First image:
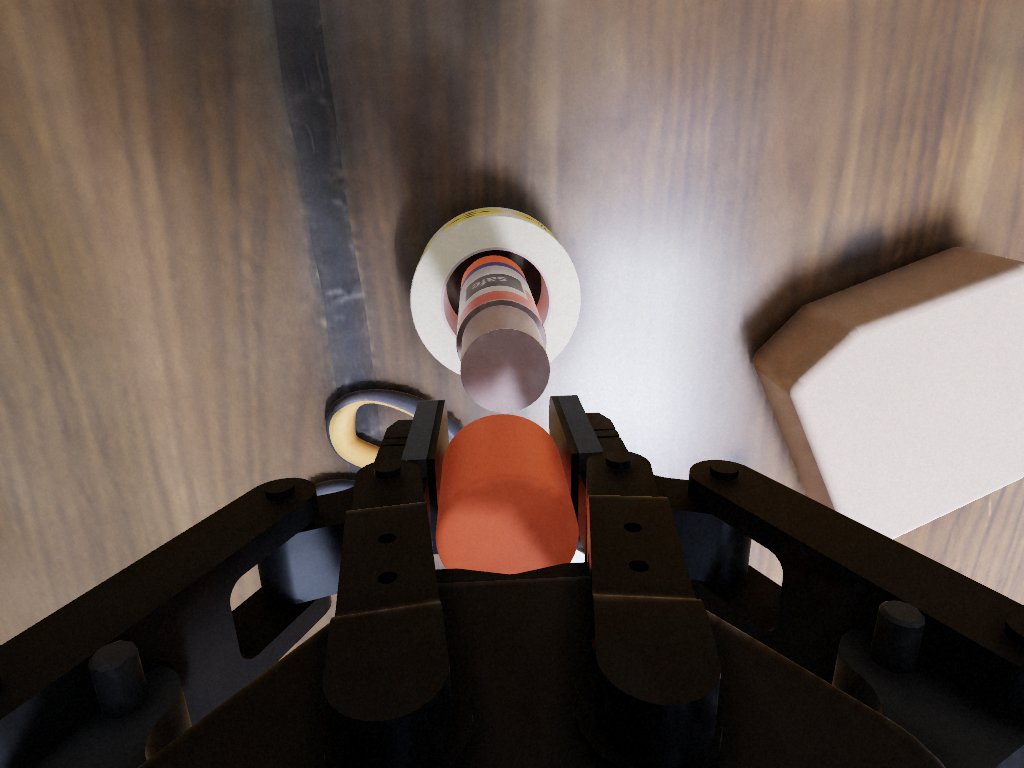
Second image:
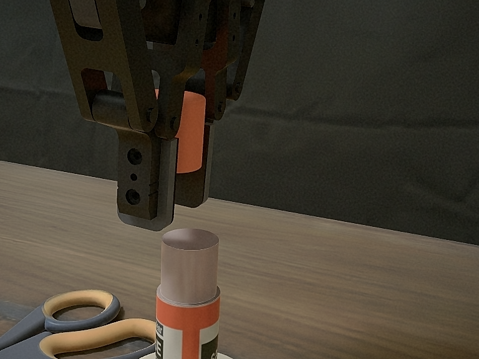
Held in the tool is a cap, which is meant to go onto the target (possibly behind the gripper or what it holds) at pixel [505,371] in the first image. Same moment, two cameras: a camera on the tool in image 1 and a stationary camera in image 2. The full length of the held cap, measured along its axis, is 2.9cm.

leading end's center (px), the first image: [501, 468]
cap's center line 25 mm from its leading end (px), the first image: [506, 529]
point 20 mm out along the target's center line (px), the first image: [509, 401]
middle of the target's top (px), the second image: [190, 238]
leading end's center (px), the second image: [168, 163]
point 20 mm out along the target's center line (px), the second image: [191, 193]
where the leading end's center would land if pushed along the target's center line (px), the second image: [167, 231]
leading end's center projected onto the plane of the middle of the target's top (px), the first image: [497, 414]
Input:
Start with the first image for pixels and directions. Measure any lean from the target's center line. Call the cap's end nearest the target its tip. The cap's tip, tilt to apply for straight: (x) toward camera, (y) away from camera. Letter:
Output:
x
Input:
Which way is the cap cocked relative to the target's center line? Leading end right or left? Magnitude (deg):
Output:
0°
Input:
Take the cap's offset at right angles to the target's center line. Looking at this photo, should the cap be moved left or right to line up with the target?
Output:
It should be moved right.
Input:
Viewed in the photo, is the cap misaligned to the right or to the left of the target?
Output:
Left
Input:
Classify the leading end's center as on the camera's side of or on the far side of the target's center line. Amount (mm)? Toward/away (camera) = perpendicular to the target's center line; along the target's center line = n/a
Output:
far side, 12 mm
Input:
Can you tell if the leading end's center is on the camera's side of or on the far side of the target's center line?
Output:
far side
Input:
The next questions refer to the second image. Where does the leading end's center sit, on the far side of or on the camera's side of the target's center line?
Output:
far side
